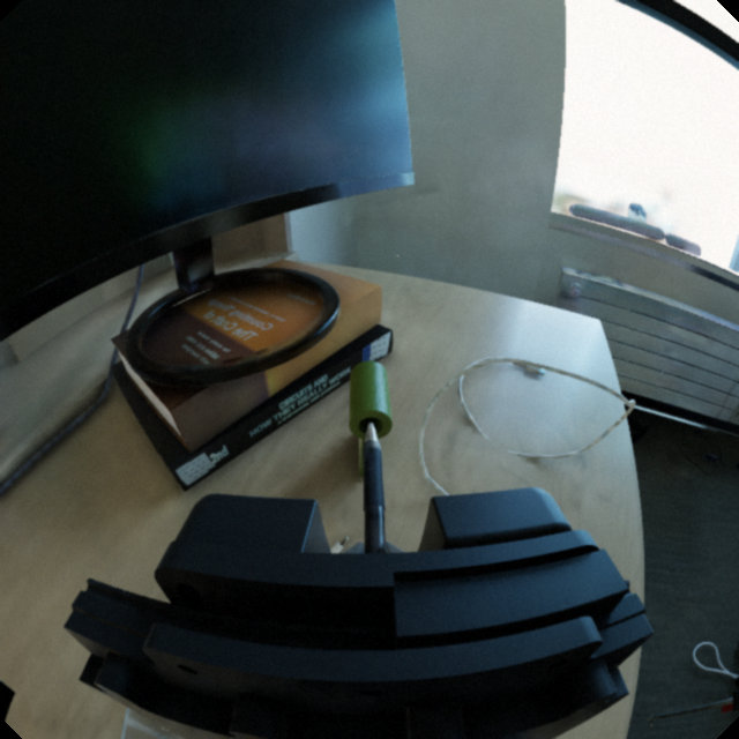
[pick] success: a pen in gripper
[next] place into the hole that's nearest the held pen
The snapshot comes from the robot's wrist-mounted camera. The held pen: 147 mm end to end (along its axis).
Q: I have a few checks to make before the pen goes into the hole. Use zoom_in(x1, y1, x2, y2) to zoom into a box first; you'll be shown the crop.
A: zoom_in(300, 380, 420, 500)
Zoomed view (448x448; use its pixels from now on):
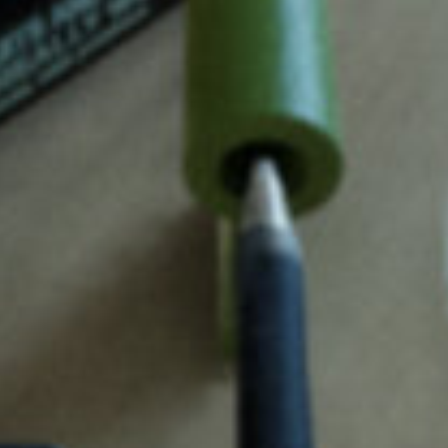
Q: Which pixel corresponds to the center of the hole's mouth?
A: (263, 172)
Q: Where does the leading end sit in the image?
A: (263, 164)
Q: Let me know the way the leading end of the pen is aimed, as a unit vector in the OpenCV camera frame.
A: [-0.01, -0.63, 0.77]
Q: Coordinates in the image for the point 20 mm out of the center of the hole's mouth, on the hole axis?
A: (266, 262)
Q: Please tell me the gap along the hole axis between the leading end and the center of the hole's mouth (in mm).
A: 7.8 mm
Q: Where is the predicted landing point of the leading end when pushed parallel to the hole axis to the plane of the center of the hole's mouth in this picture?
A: (262, 131)
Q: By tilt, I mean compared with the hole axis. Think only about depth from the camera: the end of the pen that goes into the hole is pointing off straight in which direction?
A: Toward the camera
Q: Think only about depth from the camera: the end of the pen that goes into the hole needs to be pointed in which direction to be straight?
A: Away from the camera
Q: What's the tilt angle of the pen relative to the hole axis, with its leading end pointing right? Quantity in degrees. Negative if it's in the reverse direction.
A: 1
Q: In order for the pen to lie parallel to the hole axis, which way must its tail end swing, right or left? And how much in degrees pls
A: right, 1 degree
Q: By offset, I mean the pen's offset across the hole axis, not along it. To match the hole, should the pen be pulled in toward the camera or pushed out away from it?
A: Pushed out
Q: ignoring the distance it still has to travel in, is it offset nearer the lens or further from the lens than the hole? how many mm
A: nearer the lens, 9.9 mm
